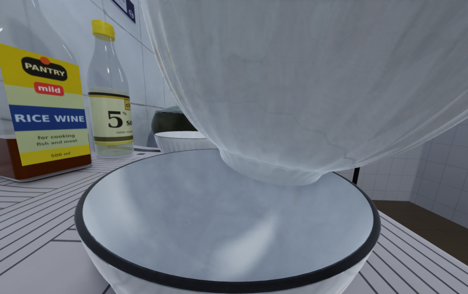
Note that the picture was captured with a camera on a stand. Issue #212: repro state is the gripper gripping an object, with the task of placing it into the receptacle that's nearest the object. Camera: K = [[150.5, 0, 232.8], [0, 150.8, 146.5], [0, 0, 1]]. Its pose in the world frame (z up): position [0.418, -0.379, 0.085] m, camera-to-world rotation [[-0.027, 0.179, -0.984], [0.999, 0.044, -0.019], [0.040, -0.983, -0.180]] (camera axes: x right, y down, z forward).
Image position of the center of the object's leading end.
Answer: (267, 156)
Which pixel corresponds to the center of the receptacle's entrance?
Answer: (231, 169)
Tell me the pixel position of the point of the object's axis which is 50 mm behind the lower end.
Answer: (291, 55)
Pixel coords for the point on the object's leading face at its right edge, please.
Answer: (317, 165)
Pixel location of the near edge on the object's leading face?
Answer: (272, 184)
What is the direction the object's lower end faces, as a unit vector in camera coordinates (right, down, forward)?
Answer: [-0.12, 0.92, 0.36]
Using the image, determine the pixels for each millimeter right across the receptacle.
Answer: 1.9
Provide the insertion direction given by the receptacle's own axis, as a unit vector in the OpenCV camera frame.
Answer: [-0.04, 0.98, 0.18]
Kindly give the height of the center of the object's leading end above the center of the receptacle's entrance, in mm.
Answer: 6.6 mm
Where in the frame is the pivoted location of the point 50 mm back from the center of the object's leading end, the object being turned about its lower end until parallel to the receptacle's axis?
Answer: (275, 60)
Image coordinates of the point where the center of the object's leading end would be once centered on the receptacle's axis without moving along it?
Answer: (231, 157)
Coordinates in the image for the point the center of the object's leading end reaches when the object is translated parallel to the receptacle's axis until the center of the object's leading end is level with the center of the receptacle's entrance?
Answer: (266, 167)
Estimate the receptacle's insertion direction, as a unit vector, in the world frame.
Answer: [0.00, 0.00, -1.00]
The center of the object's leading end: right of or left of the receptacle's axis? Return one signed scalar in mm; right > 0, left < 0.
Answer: 19.7
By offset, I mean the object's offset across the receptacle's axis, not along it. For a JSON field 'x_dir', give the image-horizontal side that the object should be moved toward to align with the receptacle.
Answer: left
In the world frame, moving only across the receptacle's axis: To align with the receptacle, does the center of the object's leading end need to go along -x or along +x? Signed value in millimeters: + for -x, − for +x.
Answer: -6.4
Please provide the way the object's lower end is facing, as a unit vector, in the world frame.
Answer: [-0.19, -0.09, -0.98]
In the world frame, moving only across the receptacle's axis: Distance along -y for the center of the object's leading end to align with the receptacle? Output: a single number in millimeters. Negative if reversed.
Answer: 20.4
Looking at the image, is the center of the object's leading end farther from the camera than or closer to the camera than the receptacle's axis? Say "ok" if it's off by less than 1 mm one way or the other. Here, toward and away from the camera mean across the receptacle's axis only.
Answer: Farther
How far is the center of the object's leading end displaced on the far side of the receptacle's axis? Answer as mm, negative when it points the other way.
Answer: 8.4
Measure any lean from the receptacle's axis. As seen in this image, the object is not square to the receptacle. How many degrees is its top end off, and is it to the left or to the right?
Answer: 6.2 degrees, to the right
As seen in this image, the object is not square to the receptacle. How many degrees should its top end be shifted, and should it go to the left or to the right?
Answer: 6.2 degrees, to the left
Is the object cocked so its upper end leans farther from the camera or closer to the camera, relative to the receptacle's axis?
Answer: Closer
